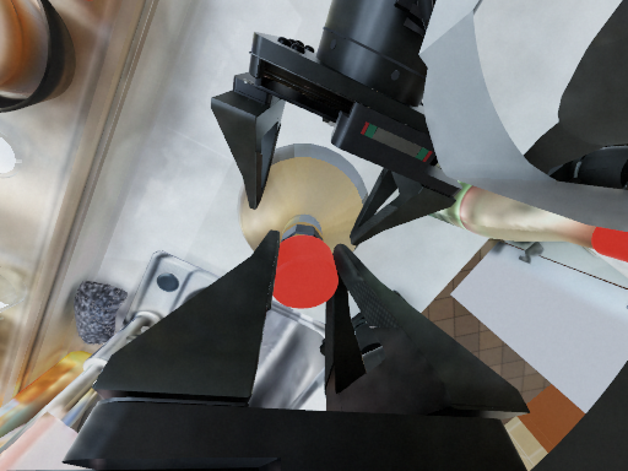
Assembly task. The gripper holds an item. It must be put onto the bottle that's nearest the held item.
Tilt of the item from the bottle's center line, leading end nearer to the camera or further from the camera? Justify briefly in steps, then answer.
If it were straight, the item would be seen about 24° from end-on
It's seen about 38° from end-on
Its tail end leans 38 - 24 = 14° further from the camera, so its leading end points nearer to the camera
Answer: nearer
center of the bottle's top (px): (301,253)
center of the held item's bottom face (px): (302,259)
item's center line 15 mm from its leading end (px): (303,278)
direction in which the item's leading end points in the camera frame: [-0.08, -0.52, 0.85]
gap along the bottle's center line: 7.7 mm
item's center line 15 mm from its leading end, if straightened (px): (301,272)
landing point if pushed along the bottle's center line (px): (302,253)
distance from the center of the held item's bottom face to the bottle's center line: 0.6 mm
